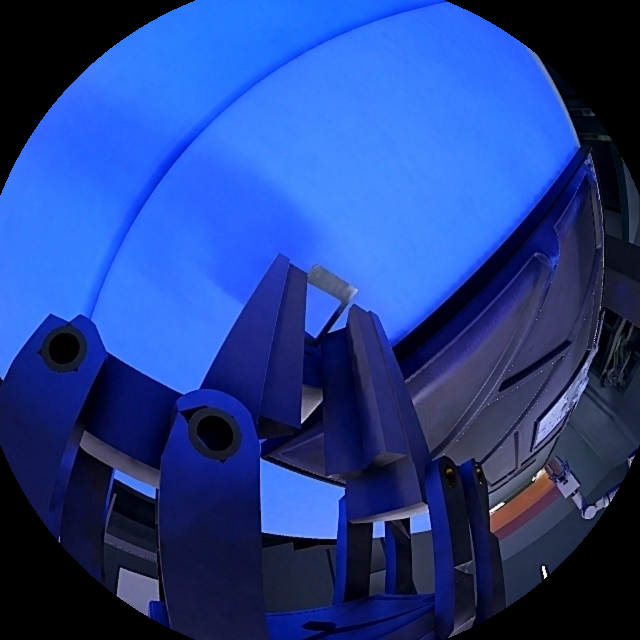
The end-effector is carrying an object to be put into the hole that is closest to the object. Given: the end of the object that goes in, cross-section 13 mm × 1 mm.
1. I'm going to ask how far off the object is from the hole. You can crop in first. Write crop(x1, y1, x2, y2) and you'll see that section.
crop(270, 270, 380, 380)
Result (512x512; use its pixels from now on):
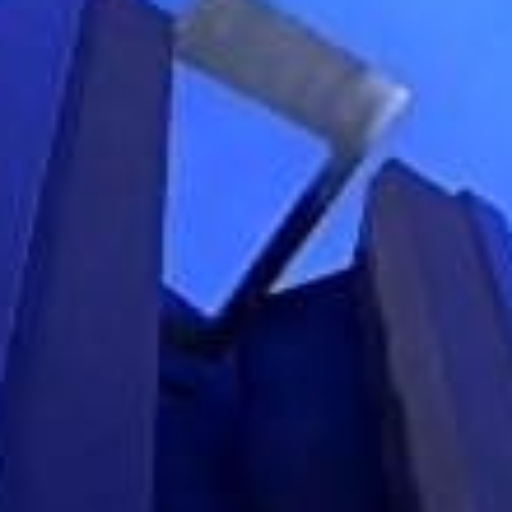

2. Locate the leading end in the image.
[157, 342]

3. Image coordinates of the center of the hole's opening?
[116, 360]

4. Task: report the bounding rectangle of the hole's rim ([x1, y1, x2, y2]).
[41, 316, 190, 402]

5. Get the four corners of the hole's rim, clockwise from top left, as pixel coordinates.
[41, 316], [187, 386], [190, 402], [41, 331]

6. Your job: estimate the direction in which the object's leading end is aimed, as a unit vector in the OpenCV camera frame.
[-0.56, 0.80, 0.24]

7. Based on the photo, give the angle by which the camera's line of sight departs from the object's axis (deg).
69.2°

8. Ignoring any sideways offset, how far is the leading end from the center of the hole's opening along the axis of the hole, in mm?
2 mm

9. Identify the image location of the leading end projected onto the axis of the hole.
[131, 339]

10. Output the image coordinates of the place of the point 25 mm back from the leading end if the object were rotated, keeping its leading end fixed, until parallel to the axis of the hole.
[326, 100]

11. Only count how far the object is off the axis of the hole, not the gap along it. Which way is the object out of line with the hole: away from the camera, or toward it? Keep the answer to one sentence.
It is out of line away from the camera.

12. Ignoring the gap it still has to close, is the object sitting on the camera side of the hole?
No

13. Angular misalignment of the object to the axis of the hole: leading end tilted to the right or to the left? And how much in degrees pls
left, 0.1°

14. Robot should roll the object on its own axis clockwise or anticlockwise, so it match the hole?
clockwise

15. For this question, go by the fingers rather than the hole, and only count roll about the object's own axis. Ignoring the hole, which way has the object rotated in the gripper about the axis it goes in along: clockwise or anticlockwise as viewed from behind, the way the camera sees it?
anticlockwise

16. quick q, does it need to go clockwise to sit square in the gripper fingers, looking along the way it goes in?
yes
